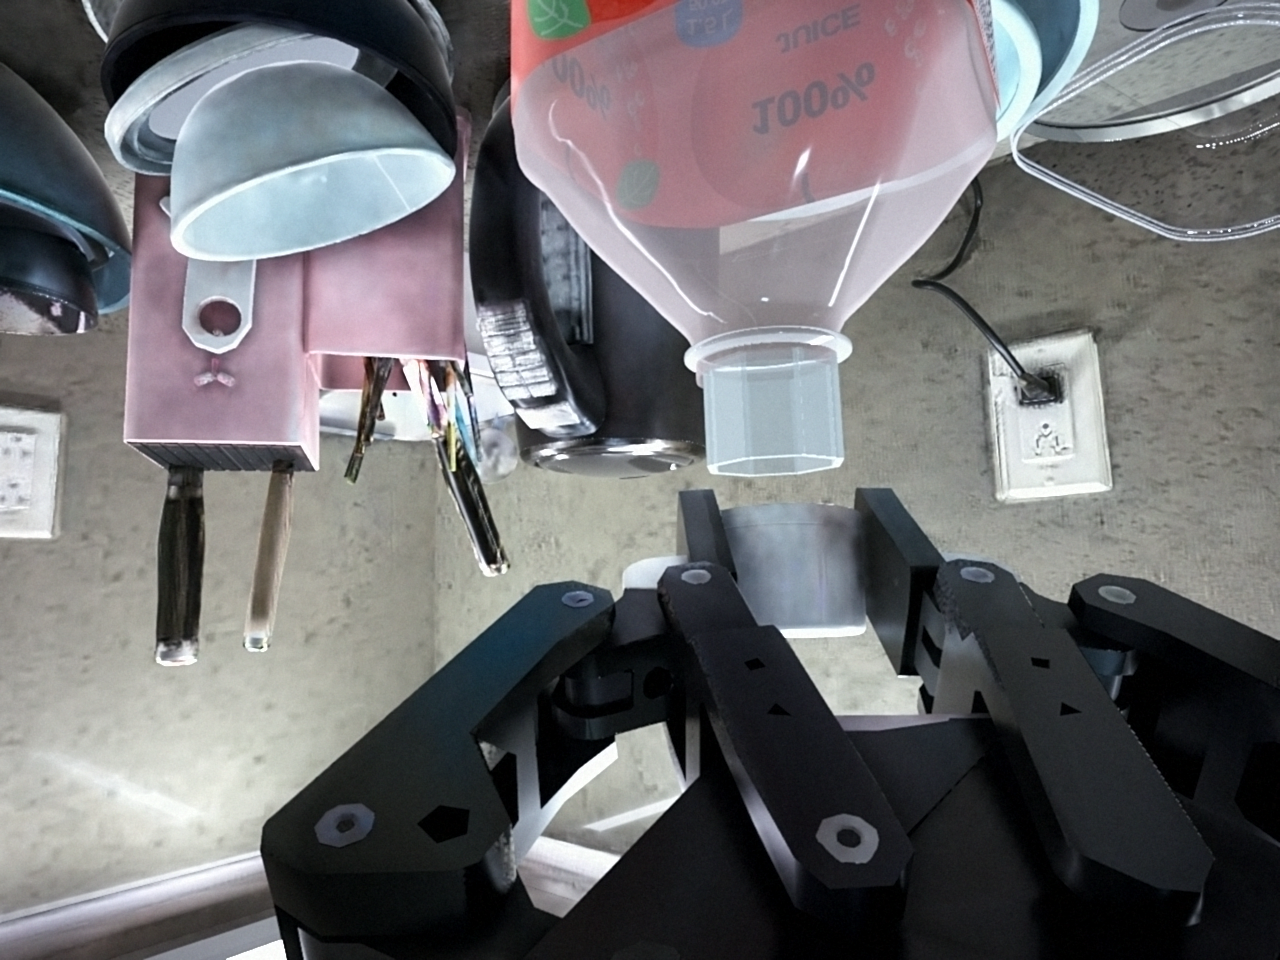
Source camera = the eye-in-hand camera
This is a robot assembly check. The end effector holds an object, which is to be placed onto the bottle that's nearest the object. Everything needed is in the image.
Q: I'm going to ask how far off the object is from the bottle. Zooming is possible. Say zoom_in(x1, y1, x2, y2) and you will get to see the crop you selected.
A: zoom_in(610, 340, 890, 620)
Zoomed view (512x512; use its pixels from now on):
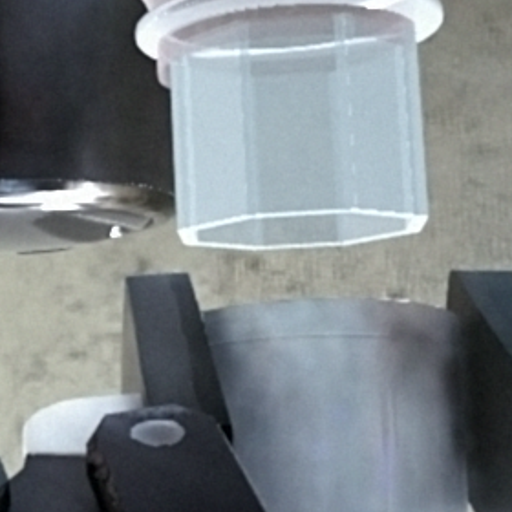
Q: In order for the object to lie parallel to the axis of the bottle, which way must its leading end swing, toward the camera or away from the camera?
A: Toward
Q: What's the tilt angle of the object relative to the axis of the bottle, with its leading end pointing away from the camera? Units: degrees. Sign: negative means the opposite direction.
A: 6
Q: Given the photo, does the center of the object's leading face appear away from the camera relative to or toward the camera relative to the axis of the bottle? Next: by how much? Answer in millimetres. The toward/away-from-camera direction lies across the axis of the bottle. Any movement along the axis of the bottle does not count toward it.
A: 12.7 mm away
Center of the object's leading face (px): [311, 324]
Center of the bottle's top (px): [300, 231]
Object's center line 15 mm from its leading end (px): [318, 458]
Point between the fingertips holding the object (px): [311, 352]
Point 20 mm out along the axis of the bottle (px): [310, 422]
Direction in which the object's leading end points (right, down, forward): [0.00, -0.97, 0.23]
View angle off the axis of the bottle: 82°
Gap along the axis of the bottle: 8.8 mm
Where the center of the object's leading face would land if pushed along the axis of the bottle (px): [308, 247]
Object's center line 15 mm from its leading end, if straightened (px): [318, 458]
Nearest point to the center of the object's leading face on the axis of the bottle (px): [304, 314]
